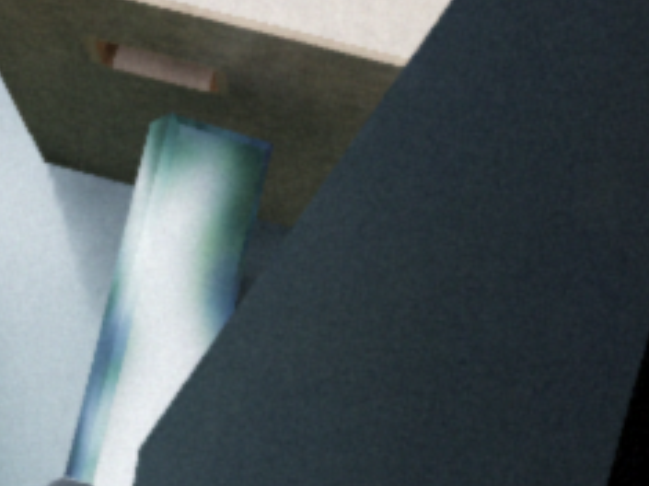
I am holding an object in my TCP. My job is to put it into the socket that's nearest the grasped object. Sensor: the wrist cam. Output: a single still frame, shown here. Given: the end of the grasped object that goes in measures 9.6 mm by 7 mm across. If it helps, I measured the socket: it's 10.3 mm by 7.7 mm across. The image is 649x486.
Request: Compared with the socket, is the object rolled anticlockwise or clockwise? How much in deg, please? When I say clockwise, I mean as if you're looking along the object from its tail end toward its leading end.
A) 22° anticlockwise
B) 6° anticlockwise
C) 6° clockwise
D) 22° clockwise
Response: D
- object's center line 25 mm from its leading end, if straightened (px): (128, 422)
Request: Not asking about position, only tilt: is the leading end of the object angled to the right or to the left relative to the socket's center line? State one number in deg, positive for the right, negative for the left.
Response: 0
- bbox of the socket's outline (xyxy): [93, 38, 217, 94]
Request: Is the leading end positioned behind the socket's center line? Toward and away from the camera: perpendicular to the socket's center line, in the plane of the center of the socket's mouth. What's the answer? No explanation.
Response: no
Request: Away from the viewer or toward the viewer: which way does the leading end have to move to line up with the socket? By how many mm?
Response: away, 1.7 mm
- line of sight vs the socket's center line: 76°
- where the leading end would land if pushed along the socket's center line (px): (227, 81)
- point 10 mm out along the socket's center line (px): (123, 180)
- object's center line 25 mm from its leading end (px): (125, 421)
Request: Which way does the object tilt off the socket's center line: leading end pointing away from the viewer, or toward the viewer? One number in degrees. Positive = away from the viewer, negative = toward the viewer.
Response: 0
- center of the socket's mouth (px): (156, 67)
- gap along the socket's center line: 4.2 mm
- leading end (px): (213, 130)
